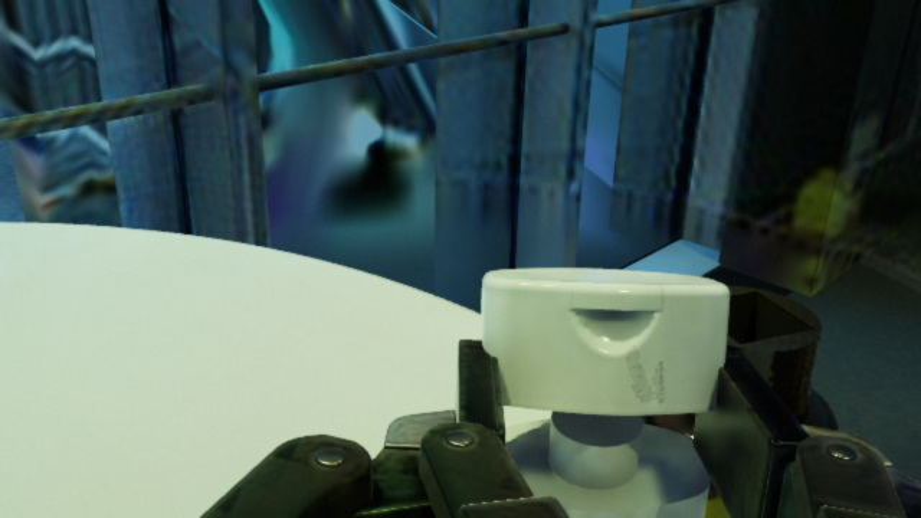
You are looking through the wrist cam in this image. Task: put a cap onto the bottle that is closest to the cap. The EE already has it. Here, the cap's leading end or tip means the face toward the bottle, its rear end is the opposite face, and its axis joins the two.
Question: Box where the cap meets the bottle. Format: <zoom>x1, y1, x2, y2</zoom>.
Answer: <zoom>430, 98, 850, 518</zoom>
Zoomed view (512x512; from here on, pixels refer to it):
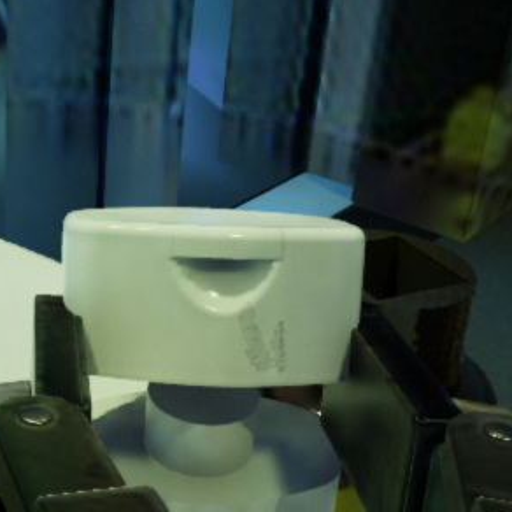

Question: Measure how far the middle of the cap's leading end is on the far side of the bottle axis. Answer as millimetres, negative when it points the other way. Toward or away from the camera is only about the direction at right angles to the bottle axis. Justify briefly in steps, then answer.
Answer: Leading end at (204, 362), bottle at (202, 390)
Gap along the axis ≈ 5.6 mm
Pushed straight on, it lands at (201, 391)
Its miss has a component of 1.1 px closer to the camera
Scale that way ≈ 3.54 px/mm
Offset = 1.1 / 3.54 = 0.3 mm
Answer: -0.3

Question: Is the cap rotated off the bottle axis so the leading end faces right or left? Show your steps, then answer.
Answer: Leading end at (204, 362)
20 mm back along its center line: (210, 238)
If it were straight, that would be at (214, 251)
The difference has a component of 5.6 px left
At about 6.52 px/mm, that's 5.6 / 6.52 = 0.9 mm
Its rear end leans asin(0.9 / 20) = 3° that way, so its leading end points right
Answer: right

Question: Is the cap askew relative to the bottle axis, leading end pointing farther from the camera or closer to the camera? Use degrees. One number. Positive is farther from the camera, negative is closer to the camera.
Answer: -19
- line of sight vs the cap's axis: 76 degrees
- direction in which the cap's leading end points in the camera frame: [-0.03, 1.00, 0.09]
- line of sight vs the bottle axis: 55 degrees
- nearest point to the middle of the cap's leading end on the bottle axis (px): (205, 361)
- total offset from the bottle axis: 0.4 mm
